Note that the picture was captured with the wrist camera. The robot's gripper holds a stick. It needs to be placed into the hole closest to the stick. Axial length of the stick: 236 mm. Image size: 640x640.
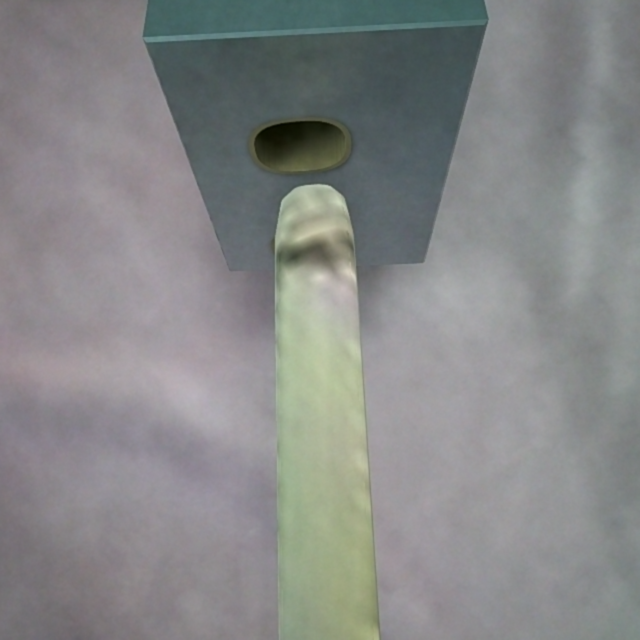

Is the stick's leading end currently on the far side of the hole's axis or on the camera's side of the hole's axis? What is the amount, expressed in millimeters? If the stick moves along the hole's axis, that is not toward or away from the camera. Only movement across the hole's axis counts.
2.9 mm to the camera's side
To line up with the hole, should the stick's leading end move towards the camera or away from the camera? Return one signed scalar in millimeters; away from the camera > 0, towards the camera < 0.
+2.9
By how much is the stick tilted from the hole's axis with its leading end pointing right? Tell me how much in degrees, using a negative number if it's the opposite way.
-1
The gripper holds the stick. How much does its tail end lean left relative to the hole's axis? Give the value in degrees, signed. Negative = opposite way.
-1
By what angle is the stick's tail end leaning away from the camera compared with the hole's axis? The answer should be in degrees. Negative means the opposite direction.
+5
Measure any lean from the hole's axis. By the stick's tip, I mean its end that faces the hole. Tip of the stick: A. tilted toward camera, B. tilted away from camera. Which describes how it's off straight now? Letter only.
A
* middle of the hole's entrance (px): (300, 147)
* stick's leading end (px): (312, 193)
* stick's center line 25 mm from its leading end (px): (317, 314)
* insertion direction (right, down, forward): [-0.03, -0.91, 0.42]
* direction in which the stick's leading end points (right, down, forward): [-0.04, -0.94, 0.33]
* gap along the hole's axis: 14.0 mm
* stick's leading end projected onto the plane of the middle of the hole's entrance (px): (311, 137)
